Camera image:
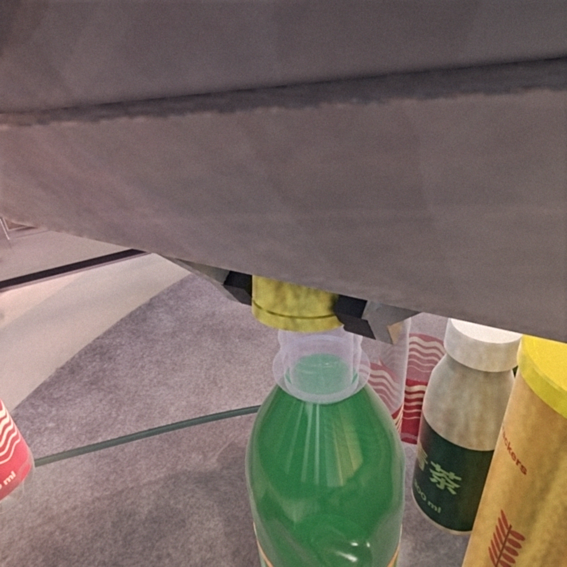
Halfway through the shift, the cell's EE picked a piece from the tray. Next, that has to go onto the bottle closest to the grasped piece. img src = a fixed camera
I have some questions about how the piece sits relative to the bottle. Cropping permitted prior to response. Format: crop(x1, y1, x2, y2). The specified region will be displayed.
crop(150, 210, 370, 430)
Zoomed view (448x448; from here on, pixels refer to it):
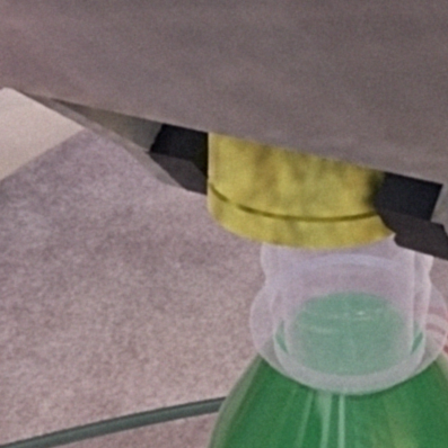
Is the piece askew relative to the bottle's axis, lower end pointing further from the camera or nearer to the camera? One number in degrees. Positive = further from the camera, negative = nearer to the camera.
-9
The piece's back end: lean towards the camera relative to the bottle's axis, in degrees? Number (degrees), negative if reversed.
-9
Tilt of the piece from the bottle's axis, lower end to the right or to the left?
Left
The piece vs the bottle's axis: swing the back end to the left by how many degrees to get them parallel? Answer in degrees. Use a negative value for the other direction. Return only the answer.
5
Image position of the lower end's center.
(308, 203)
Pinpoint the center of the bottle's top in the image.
(344, 226)
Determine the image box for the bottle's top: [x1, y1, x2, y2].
[264, 186, 426, 275]
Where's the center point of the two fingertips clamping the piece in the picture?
(337, 187)
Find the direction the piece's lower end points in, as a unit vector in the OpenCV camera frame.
[-0.02, 0.95, 0.32]
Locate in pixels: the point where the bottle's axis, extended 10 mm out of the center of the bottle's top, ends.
(342, 171)
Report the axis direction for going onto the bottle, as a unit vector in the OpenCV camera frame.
[0.07, 0.89, 0.46]
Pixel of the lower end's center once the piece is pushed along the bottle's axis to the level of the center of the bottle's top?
(310, 229)
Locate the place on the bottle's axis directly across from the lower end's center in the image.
(343, 201)
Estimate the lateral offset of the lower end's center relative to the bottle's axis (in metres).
0.0054
